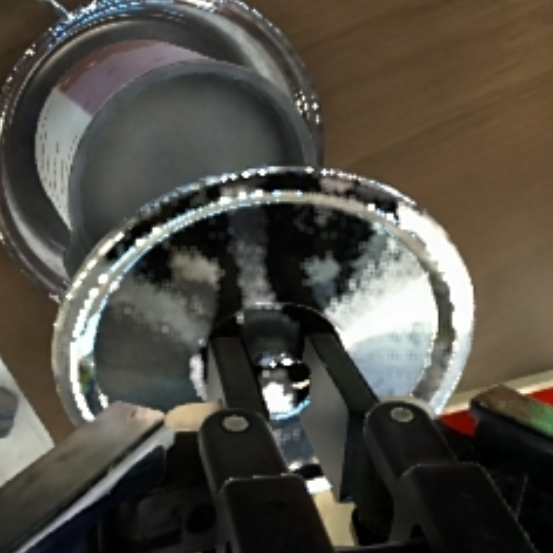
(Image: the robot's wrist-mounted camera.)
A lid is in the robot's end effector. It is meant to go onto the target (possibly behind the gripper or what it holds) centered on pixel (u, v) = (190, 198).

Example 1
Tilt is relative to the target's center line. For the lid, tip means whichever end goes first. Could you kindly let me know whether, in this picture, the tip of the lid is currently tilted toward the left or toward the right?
The tip is tilted toward the right.

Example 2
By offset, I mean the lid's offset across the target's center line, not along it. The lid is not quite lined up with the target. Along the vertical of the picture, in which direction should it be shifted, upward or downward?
Upward

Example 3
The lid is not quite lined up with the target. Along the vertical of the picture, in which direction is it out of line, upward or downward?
Downward

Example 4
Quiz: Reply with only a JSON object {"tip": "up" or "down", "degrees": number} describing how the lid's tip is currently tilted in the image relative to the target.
{"tip": "up", "degrees": 12}

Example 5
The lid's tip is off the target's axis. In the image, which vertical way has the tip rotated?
Up

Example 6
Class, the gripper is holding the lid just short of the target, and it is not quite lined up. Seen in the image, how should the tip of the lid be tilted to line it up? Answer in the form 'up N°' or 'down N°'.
down 12°

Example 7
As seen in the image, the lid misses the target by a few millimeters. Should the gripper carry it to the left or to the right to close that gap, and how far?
To the left, 9.5 mm
